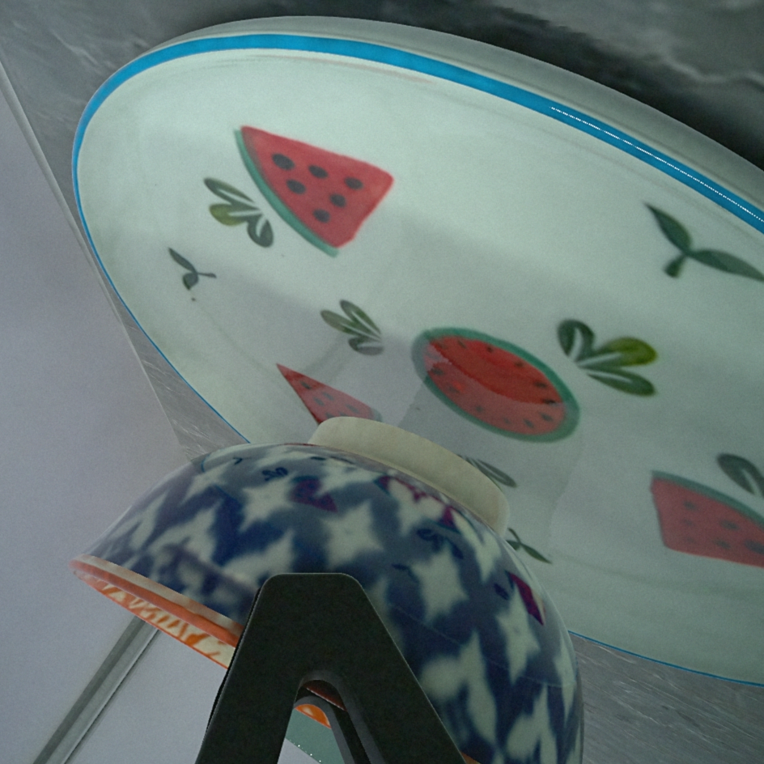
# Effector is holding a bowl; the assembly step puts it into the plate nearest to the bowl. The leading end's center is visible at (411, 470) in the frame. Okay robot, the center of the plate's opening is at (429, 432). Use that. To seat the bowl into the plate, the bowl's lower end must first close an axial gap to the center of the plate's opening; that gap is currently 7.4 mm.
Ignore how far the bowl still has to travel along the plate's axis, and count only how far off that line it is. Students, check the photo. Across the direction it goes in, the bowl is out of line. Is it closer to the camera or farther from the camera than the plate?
Farther
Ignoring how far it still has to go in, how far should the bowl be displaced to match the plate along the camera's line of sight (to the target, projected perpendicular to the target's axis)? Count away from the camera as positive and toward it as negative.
-8.6 mm
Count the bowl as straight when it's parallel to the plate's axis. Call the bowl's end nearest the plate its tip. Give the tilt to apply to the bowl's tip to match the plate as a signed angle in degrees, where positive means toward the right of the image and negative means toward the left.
+6°
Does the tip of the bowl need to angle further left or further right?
Further right
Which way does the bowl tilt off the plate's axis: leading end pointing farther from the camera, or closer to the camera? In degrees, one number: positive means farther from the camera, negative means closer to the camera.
0
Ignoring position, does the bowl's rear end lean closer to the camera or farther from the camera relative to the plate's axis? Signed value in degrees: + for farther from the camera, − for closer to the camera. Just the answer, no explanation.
0
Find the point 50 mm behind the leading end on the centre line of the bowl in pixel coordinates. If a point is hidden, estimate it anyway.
(319, 664)
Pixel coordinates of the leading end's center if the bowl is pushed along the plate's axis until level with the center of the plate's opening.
(426, 446)
